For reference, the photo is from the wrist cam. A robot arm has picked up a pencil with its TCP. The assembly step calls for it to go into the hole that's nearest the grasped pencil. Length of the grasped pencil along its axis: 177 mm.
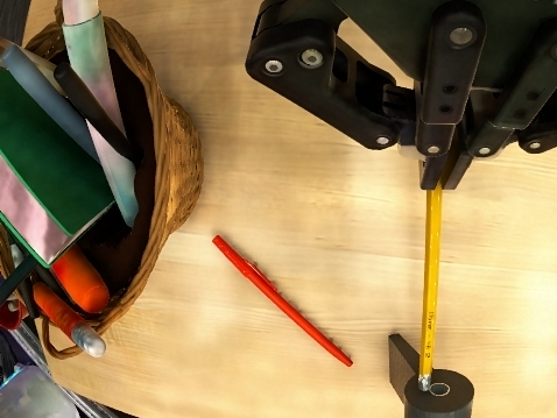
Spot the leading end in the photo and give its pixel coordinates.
(424, 386)
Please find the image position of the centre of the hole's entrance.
(439, 389)
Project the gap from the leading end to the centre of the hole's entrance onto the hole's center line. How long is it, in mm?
1.8 mm
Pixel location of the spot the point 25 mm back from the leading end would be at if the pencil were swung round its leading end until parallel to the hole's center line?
(425, 355)
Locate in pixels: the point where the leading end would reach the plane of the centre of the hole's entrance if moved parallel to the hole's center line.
(424, 389)
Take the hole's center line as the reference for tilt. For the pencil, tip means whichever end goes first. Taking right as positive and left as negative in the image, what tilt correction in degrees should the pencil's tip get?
2°
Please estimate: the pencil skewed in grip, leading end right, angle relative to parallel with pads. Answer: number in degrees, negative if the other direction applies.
1
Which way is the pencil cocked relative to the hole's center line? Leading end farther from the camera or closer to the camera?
farther
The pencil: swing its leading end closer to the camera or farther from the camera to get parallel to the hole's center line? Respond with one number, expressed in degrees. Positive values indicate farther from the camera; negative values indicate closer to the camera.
-4
